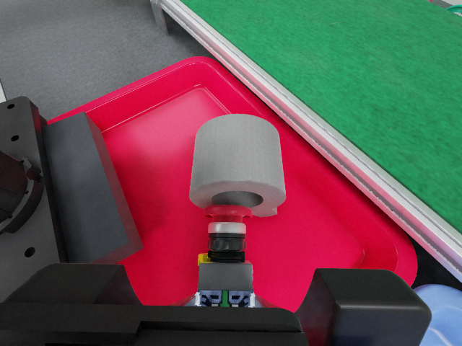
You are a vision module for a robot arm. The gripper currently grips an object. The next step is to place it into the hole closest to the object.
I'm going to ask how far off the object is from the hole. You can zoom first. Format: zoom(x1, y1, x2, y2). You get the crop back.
zoom(130, 160, 310, 340)
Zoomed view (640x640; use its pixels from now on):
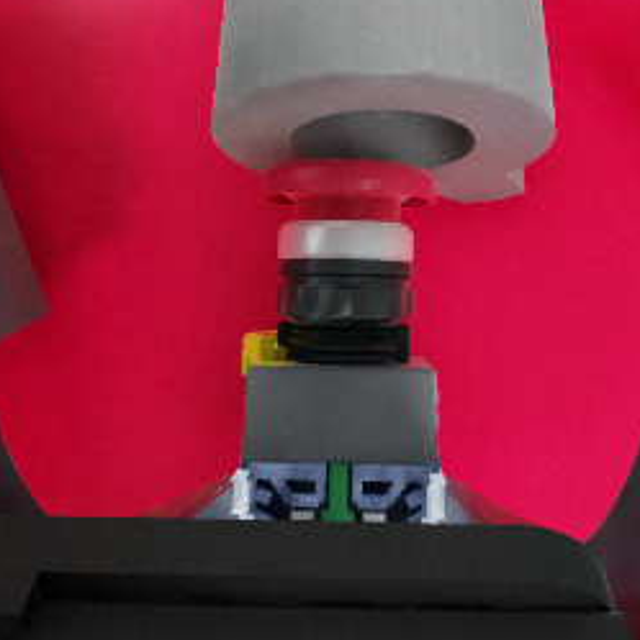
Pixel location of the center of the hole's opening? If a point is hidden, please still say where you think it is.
x=382, y=144
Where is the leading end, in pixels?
x=347, y=165
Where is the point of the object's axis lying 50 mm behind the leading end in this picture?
x=341, y=409
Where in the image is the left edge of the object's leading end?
x=269, y=164
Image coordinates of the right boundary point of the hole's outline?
x=474, y=145
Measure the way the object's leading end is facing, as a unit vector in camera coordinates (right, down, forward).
[0.02, -0.95, 0.31]
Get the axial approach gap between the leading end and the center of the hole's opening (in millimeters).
3.4 mm
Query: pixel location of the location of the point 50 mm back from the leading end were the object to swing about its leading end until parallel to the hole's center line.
x=342, y=412
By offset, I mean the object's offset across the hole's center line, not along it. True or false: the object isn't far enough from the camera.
False
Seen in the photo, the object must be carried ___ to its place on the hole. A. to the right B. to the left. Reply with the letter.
A
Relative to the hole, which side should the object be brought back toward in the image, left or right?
Right
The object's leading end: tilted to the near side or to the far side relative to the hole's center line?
near side
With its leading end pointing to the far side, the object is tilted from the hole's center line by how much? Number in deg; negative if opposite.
-9
